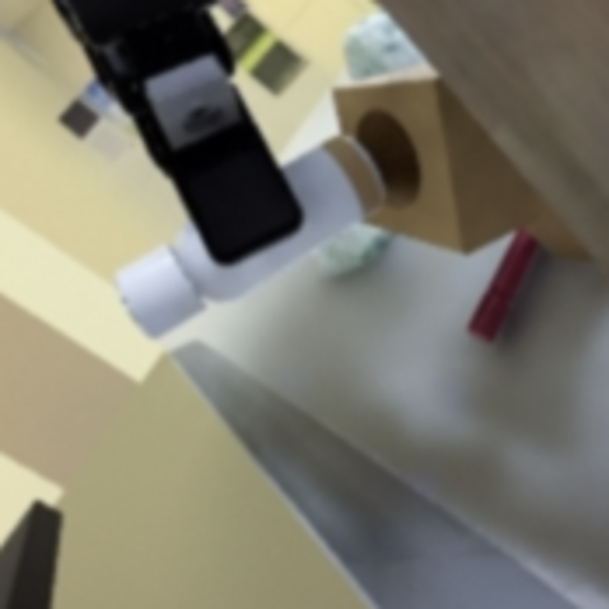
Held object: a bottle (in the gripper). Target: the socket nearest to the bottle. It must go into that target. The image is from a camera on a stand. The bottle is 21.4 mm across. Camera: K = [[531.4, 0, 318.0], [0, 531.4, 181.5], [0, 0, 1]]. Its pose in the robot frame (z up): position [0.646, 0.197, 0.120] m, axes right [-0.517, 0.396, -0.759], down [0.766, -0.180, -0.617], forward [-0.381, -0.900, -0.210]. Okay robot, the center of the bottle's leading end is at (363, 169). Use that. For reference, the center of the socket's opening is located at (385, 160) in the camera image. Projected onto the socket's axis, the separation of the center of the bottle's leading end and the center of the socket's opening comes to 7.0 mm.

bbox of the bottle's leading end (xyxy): [339, 132, 388, 204]
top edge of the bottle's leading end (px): (342, 133)
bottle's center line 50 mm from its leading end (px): (185, 276)
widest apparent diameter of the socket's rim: 105 px
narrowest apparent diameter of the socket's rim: 58 px
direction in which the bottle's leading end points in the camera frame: [0.84, -0.50, 0.23]
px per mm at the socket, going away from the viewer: 2.2
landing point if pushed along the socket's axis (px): (385, 161)
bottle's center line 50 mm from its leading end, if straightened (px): (169, 237)
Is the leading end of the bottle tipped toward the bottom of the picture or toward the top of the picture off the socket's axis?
up
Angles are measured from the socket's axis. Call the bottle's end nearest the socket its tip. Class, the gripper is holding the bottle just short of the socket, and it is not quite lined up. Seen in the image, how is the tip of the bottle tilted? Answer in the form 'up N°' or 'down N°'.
up 11.2°
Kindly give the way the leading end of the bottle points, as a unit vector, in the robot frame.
[-0.90, 0.21, -0.37]
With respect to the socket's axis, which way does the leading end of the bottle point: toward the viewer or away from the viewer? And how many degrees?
toward, 12.2 degrees
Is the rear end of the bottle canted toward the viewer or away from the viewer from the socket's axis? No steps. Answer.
away
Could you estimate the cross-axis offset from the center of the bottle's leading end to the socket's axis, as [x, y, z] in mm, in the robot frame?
[-0.1, 0.2, 0.1]
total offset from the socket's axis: 0 mm
